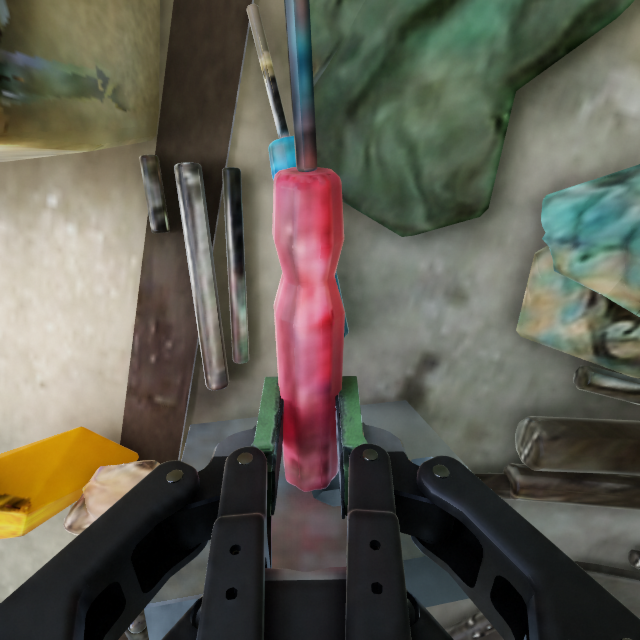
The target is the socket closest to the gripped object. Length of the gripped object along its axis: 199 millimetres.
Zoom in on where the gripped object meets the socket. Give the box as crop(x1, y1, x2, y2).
crop(100, 220, 430, 550)
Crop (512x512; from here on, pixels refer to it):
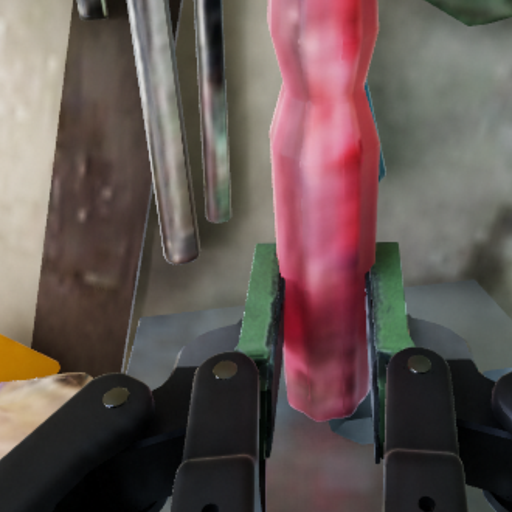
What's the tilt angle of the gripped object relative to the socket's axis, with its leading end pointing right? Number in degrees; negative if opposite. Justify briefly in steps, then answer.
Leading end at [327, 389]
50 mm back along its center line: [323, 249]
If it were straight, that would be at [320, 220]
The difference has a component of 3.9 px right
At about 4.02 px/mm, that's 3.9 / 4.02 = 1.0 mm
Its rear end leans asin(1.0 / 50) = 1° that way, so its leading end points left
=> -1
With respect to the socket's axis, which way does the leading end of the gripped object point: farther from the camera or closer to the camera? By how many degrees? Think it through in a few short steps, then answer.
If it were straight, the gripped object would be seen about 56° from end-on
It's seen about 39° from end-on
Its rear end leans 56 - 39 = 17° closer to the camera, so its leading end points farther from the camera
=> 17° farther
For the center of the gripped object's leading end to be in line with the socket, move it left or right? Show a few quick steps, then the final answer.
Leading end at [327, 389], socket at [370, 413]
Gap along the axis ≈ 7.8 mm
Pushed straight in, it lands at [328, 414]
Its miss has a component of 41.8 px left
Scale that way ≈ 3.55 px/mm
Offset = 41.8 / 3.55 = 11.8 mm
=> right
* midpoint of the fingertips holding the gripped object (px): [326, 279]
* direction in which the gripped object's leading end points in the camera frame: [0.01, 0.86, 0.51]
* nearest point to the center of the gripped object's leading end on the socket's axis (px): [369, 389]
